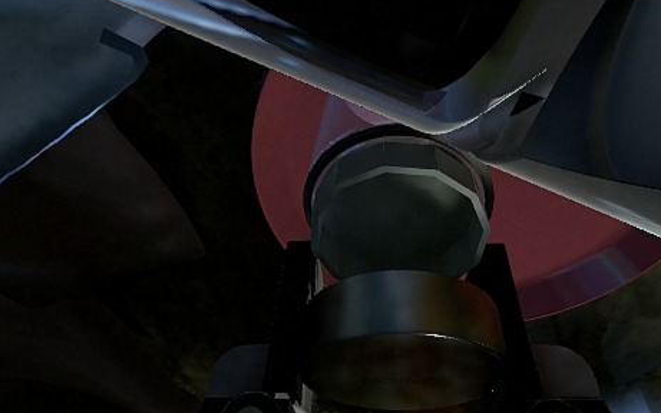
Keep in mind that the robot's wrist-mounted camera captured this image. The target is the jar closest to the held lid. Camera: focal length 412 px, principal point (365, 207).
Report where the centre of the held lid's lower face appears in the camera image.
(399, 322)
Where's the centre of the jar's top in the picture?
(398, 240)
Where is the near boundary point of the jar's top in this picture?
(396, 165)
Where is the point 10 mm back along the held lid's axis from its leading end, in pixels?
(400, 366)
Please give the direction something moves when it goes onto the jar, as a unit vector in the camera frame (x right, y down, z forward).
[0.04, -0.64, 0.77]
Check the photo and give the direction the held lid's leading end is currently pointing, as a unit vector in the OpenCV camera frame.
[0.02, -0.74, 0.67]
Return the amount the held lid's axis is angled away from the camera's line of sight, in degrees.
64°
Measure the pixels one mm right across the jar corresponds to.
4.8
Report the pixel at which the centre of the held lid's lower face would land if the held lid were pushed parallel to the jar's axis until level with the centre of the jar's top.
(398, 299)
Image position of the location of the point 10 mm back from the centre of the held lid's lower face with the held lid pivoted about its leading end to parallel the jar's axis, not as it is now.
(400, 363)
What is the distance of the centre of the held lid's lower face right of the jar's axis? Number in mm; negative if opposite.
0
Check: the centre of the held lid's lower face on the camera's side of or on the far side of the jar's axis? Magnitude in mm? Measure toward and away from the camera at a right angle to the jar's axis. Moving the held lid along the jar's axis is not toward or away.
Far side, 19 mm
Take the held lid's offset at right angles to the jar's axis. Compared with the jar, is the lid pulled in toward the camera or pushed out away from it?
Pushed out
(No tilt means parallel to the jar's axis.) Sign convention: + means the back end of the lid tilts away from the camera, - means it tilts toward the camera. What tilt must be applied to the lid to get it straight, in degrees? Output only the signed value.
-8
